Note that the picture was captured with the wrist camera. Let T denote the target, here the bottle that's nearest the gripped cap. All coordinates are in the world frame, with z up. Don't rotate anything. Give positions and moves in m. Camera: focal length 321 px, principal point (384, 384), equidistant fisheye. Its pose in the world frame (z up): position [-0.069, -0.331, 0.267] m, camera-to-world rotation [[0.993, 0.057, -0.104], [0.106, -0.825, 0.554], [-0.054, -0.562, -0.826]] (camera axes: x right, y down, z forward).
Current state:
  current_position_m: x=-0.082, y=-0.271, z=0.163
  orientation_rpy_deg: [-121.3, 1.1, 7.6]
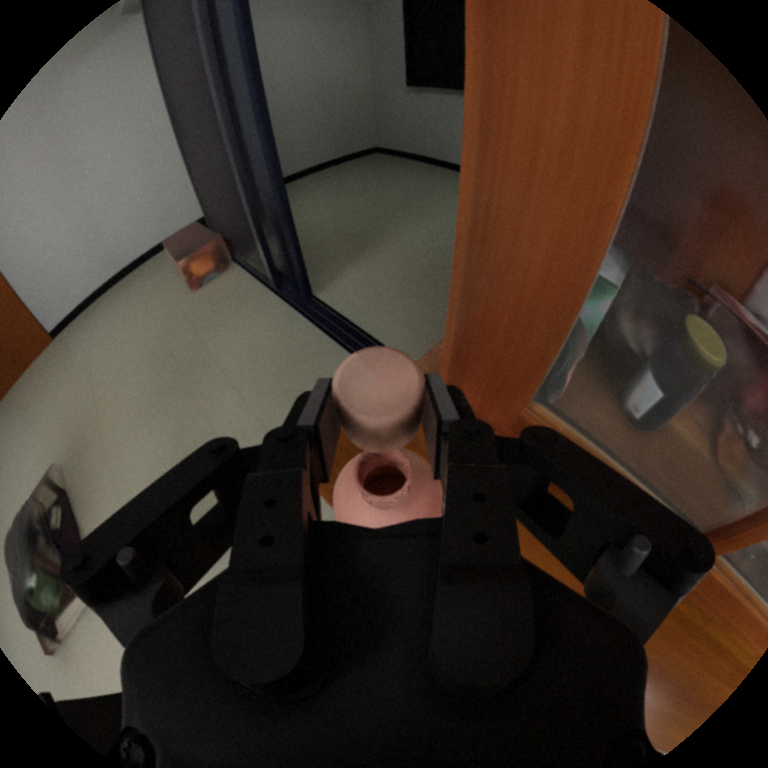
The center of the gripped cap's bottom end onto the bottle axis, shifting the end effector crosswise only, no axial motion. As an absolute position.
x=-0.082, y=-0.283, z=0.163
